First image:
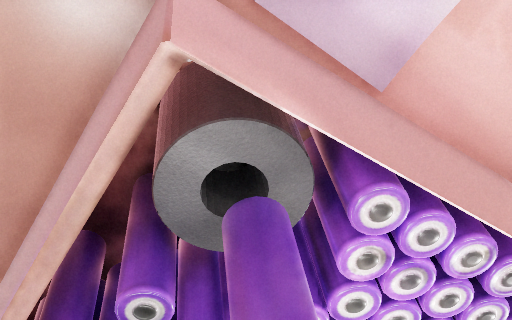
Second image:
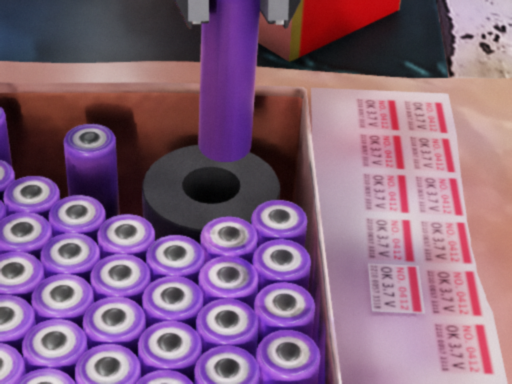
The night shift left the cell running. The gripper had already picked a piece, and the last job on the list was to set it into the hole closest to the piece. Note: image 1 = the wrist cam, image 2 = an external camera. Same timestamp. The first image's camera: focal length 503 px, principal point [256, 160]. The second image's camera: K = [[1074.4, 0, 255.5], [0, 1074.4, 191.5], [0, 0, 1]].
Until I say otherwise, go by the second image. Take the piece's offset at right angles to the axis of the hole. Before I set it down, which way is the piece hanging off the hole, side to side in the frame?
Right

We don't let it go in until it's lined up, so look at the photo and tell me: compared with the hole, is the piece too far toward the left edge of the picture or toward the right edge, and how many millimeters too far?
Toward the right edge, 4 mm

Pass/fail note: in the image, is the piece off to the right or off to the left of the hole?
Off to the right

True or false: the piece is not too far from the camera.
True

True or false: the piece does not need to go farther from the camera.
False
